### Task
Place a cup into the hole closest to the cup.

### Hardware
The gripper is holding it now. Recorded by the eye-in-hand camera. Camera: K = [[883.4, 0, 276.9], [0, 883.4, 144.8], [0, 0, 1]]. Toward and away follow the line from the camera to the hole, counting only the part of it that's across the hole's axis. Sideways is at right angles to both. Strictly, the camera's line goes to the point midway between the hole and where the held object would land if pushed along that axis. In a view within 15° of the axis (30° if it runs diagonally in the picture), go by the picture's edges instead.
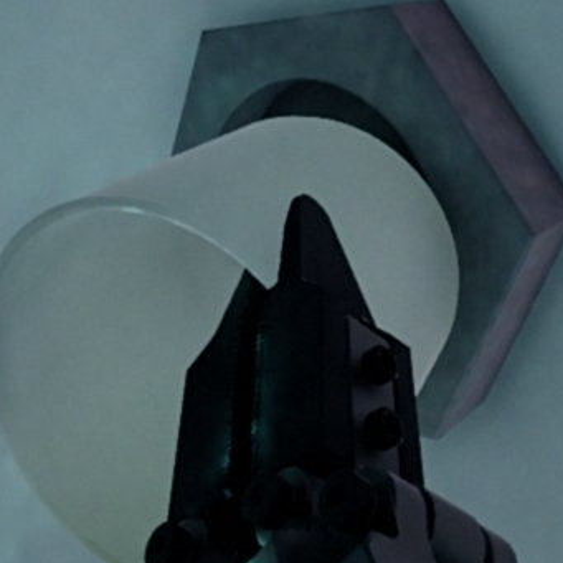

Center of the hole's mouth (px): [311, 224]
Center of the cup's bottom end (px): [316, 257]
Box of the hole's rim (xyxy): [207, 78, 440, 365]
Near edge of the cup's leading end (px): [440, 201]
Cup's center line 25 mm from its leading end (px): [273, 296]
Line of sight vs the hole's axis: 42°
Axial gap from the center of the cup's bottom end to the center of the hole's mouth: 9.7 mm
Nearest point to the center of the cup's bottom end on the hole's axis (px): [288, 233]
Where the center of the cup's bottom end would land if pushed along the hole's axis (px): [339, 247]
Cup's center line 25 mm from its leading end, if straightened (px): [251, 286]
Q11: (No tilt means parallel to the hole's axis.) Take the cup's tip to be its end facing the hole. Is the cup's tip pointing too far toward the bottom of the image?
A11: No
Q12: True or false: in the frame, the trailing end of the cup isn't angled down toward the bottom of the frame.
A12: False
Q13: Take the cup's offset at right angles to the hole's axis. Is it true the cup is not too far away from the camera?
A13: Yes
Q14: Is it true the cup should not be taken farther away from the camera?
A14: No
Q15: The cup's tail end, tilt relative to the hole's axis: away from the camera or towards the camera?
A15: Towards
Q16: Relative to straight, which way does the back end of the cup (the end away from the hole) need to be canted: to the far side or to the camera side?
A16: Far side
